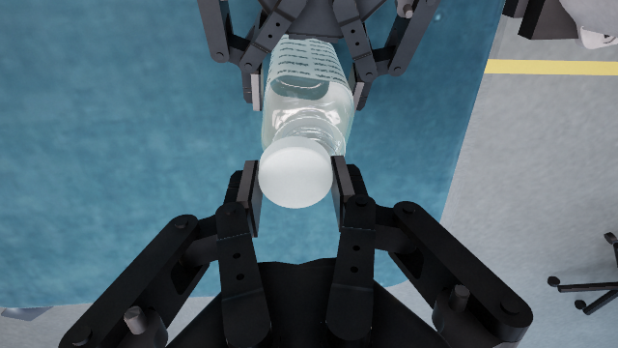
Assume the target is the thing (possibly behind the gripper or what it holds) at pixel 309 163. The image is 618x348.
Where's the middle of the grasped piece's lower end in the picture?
(295, 168)
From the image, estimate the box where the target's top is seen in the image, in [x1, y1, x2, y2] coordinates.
[281, 138, 338, 186]
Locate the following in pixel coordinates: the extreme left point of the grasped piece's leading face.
(259, 170)
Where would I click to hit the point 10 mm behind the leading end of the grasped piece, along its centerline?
(295, 178)
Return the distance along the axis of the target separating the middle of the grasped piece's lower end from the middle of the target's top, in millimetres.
5.0 mm
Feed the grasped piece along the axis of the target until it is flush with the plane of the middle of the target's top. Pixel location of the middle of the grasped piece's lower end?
(295, 163)
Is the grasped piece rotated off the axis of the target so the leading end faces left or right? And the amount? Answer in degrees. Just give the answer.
0.0°
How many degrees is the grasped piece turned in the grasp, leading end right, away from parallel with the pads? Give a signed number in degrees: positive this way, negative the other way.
0.2
